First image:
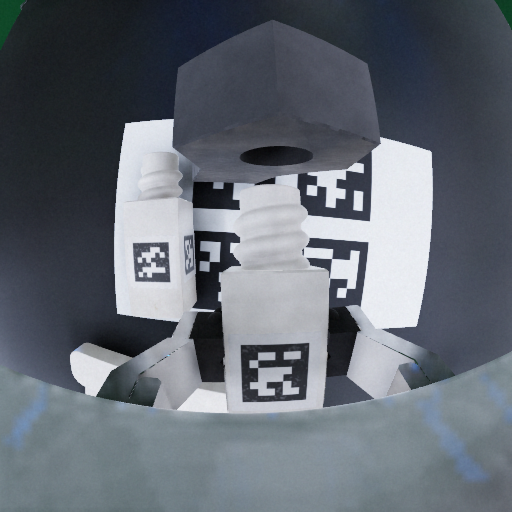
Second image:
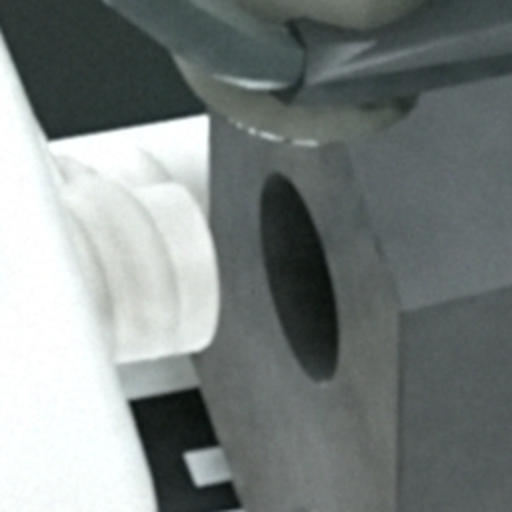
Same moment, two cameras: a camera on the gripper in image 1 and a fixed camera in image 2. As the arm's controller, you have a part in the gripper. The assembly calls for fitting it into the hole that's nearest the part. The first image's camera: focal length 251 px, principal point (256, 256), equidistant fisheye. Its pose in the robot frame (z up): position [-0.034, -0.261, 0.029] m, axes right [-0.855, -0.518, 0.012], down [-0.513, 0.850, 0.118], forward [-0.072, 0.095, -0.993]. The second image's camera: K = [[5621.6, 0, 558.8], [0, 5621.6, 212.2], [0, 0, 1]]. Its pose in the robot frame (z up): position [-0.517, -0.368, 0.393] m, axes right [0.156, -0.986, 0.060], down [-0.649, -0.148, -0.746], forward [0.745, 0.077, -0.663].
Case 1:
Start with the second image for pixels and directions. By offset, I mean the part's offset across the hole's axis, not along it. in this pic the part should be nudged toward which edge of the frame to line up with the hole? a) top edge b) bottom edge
b
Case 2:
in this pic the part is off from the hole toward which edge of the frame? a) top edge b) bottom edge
a
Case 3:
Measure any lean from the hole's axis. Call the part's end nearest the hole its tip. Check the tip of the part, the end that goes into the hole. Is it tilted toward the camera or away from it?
Away from it
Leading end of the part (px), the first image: (269, 191)
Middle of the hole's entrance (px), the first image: (276, 157)
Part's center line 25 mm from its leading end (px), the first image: (271, 267)
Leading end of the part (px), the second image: (188, 265)
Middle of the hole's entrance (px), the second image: (298, 278)
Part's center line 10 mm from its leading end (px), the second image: (109, 278)
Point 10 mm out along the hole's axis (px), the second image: (220, 297)
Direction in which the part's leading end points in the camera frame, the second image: [0.90, -0.14, 0.40]
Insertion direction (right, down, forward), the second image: [0.92, -0.22, 0.33]
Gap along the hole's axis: 12.9 mm
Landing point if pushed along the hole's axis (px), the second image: (290, 241)
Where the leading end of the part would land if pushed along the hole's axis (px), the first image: (268, 154)
